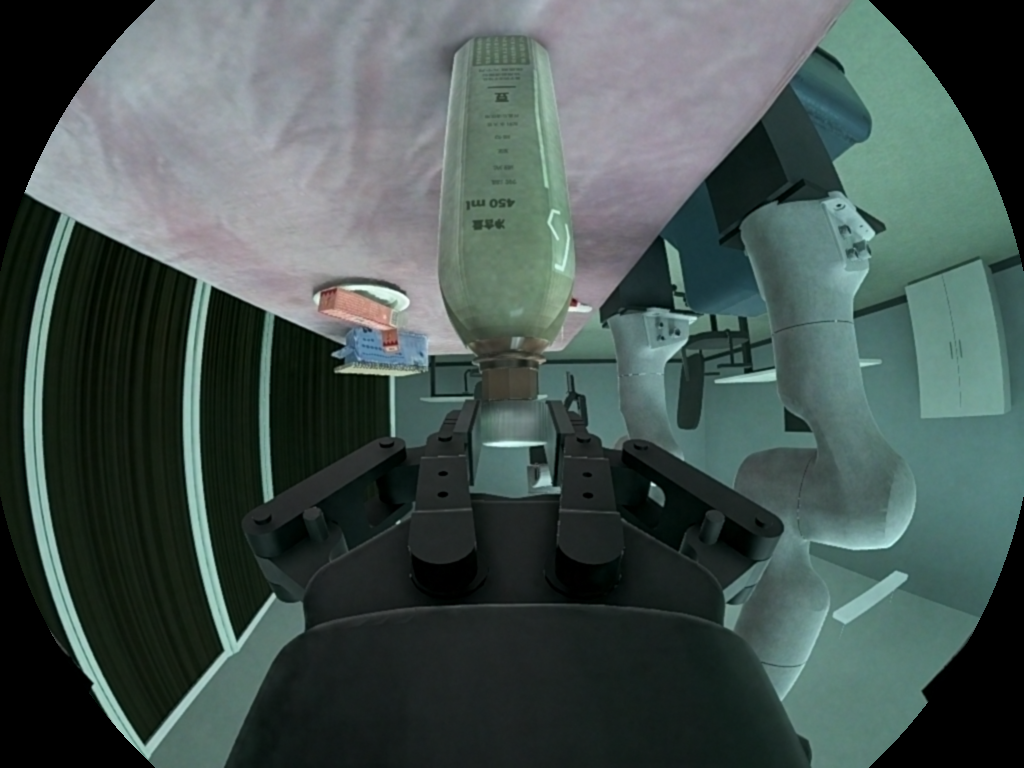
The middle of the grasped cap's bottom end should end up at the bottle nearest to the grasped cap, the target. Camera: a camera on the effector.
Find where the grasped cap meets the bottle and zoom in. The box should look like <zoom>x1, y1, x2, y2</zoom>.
<zoom>450, 350, 580, 480</zoom>
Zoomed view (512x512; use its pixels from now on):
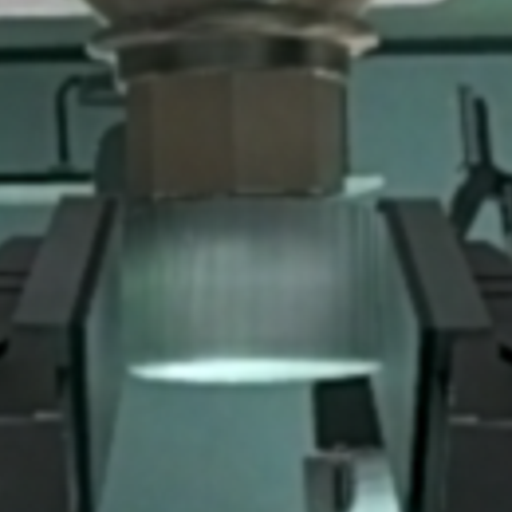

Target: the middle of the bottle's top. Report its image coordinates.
(237, 197)

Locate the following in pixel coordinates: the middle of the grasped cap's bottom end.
(253, 221)

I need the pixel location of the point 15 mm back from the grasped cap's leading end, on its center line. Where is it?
(255, 359)

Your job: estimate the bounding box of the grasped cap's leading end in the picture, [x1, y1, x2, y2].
[120, 195, 385, 242]

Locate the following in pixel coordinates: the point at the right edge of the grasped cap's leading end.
(386, 219)

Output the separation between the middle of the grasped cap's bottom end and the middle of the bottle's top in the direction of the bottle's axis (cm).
0.26 cm

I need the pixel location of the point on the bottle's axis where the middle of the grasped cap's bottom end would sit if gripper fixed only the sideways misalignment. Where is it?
(237, 221)

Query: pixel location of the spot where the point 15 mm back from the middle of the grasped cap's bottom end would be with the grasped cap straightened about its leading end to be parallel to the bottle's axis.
(257, 360)

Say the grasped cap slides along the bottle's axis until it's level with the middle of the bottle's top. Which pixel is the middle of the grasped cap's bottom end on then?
(252, 197)

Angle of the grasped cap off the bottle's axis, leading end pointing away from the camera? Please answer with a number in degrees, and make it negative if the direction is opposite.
9

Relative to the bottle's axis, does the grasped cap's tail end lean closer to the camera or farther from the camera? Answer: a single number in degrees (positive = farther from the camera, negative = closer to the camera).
-9
